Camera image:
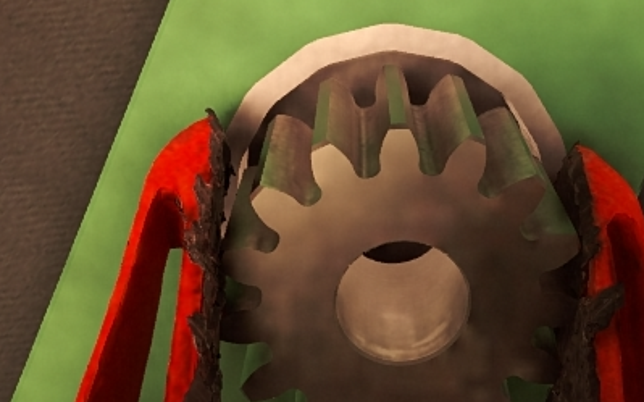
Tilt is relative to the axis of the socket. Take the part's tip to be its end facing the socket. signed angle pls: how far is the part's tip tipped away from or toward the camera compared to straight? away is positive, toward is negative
-5°

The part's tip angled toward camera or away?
toward

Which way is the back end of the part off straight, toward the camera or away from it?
Away from the camera, by 5°.

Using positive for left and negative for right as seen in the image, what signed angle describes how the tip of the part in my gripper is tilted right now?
-2°
